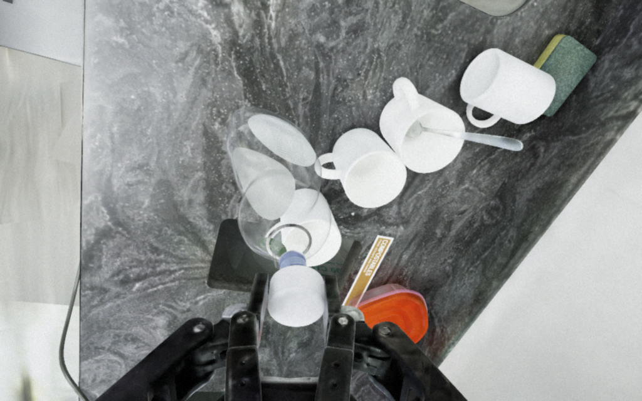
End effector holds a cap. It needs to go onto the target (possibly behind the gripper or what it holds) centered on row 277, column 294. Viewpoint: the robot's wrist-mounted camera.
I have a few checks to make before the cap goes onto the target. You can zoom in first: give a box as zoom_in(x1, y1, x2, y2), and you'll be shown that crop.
zoom_in(240, 220, 340, 320)
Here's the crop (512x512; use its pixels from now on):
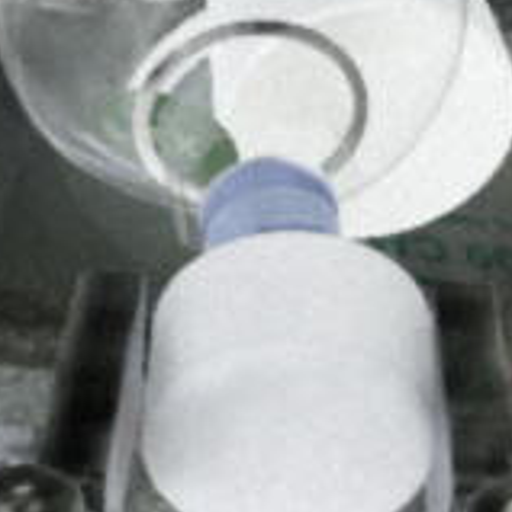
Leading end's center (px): [292, 333]
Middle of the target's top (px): [281, 292]
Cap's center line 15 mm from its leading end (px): [290, 436]
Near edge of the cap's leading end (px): [277, 230]
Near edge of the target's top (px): [271, 228]
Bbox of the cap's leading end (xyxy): [153, 230, 432, 427]
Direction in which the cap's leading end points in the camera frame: [-0.04, -0.53, 0.85]
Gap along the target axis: 9.0 mm
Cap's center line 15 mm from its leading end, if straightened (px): [308, 434]
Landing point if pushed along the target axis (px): [284, 278]
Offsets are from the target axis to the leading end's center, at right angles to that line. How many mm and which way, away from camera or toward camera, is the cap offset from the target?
2.3 mm toward the camera.
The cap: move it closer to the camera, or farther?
Farther
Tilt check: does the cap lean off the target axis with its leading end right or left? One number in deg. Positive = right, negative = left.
8
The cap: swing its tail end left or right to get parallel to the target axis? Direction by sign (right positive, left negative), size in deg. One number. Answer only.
8
